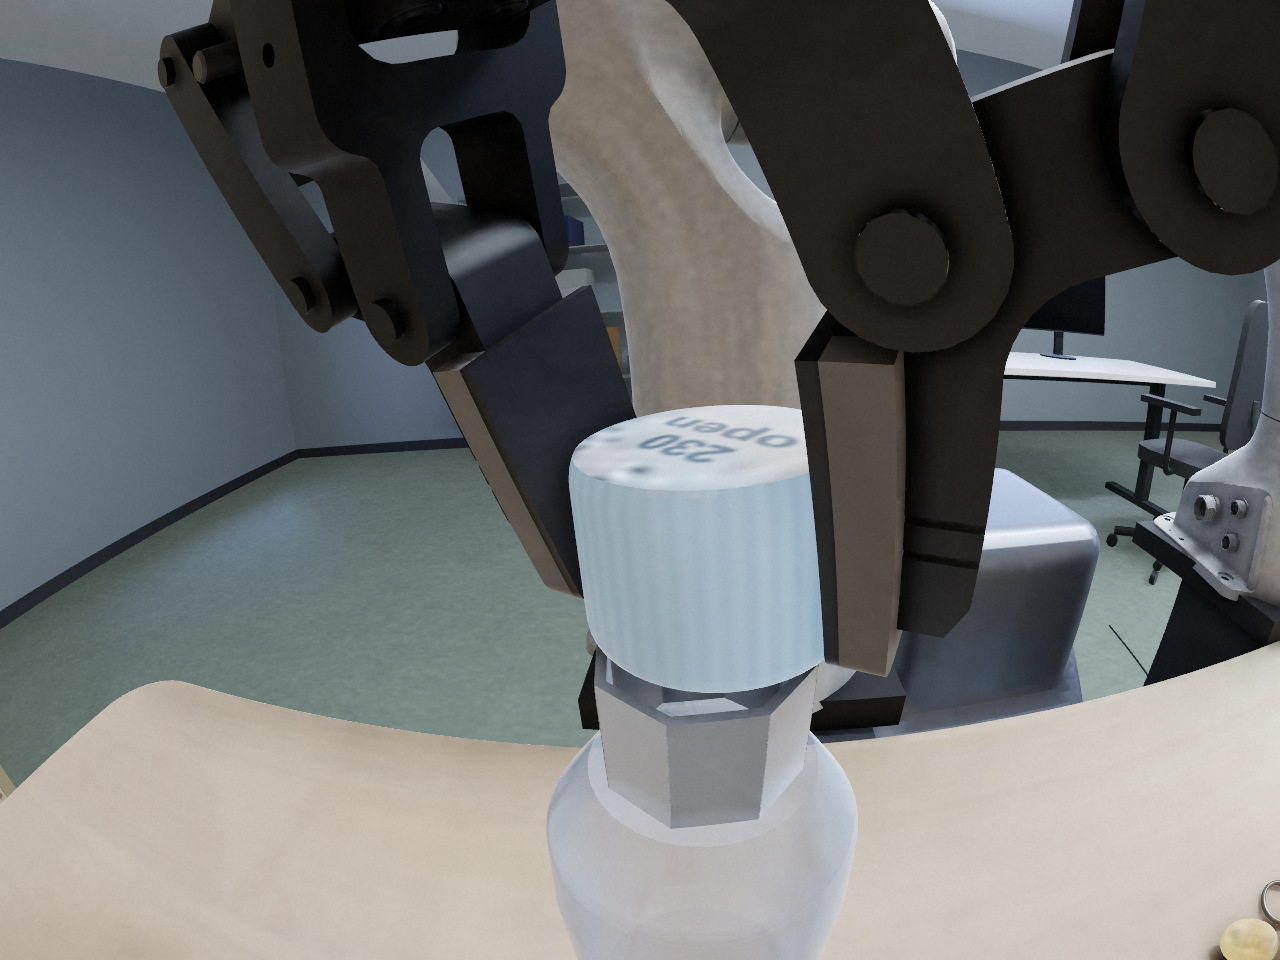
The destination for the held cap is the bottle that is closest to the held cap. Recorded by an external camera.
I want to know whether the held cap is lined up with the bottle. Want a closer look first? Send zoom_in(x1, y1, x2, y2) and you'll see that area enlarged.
zoom_in(410, 290, 920, 800)
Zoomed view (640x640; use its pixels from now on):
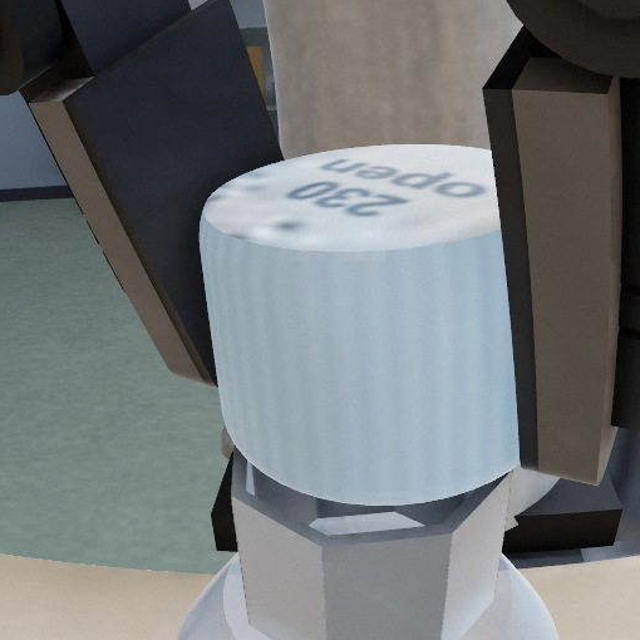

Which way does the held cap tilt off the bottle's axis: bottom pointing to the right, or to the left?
right

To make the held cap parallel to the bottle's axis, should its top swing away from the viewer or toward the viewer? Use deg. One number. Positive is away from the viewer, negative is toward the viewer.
3

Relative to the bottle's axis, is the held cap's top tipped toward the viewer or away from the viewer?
toward

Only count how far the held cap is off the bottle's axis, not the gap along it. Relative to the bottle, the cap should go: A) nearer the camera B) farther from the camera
A

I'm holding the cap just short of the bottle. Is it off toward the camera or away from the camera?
It's off away from the camera.

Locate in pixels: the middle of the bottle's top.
(367, 451)

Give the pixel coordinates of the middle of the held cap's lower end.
(391, 397)

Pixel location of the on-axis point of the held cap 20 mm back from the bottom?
(380, 209)

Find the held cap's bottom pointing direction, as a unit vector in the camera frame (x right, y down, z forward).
[0.11, 0.93, 0.34]

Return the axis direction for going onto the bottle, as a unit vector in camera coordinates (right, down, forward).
[0.06, 0.95, 0.31]

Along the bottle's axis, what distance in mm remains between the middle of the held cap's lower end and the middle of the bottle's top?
4 mm

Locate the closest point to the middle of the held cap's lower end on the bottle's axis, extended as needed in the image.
(367, 420)

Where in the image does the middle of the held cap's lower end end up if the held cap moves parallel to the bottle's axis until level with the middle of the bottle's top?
(391, 427)

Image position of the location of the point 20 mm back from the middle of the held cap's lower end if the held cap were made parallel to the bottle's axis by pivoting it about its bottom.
(390, 205)
